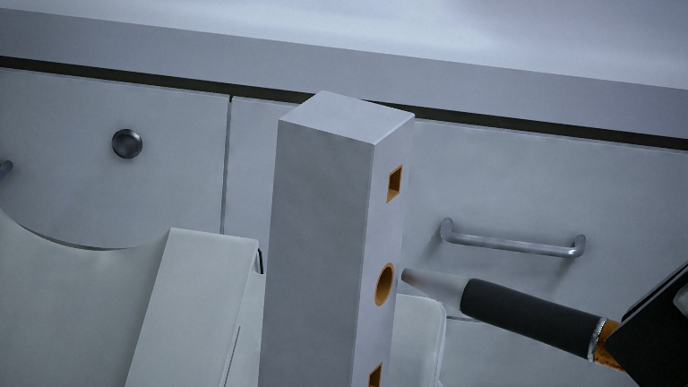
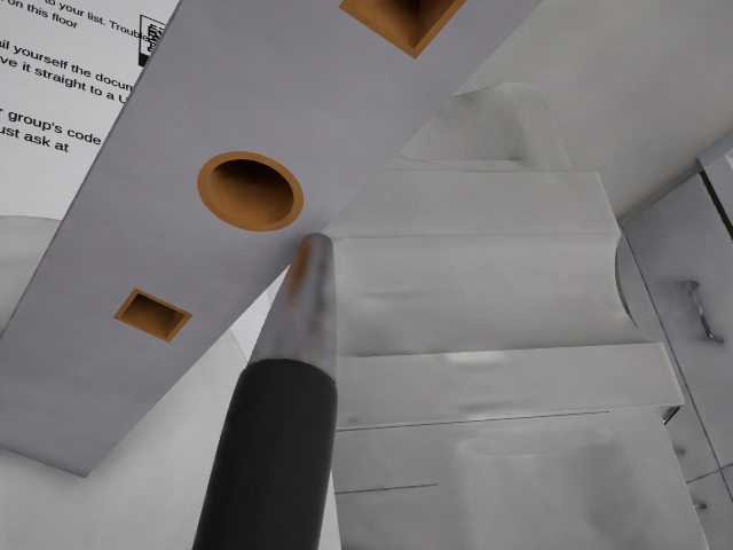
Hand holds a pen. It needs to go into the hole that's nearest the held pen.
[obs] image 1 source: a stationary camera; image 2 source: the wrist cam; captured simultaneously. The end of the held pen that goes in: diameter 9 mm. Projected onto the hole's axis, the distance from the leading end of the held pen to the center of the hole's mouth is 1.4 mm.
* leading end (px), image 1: (403, 274)
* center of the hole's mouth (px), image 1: (384, 284)
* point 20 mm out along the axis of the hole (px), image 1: (454, 304)
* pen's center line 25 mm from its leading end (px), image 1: (490, 303)
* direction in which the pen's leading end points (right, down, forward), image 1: [-0.90, -0.30, 0.31]
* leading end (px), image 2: (318, 242)
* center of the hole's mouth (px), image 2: (250, 193)
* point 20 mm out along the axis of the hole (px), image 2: (205, 338)
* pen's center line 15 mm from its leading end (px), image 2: (294, 355)
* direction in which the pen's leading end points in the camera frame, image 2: [0.12, -0.79, 0.60]
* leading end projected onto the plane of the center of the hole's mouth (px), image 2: (320, 233)
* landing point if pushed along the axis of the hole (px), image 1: (398, 272)
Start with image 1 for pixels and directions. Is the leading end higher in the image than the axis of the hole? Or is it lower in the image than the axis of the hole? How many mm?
4 mm higher
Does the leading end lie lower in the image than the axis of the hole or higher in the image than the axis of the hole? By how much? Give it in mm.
4 mm higher
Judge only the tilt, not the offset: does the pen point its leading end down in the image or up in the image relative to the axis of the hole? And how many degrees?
3 degrees up
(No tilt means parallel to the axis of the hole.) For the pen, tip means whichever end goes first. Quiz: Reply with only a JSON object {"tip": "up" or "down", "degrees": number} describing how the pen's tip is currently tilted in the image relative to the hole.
{"tip": "up", "degrees": 3}
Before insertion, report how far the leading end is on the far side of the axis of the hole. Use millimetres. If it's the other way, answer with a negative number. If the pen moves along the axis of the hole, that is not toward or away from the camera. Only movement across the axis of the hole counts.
8
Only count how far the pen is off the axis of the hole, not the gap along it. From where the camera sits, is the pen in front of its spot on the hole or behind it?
behind
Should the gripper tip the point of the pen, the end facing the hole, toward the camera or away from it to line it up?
Away from it
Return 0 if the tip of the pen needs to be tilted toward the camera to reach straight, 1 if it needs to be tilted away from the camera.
1
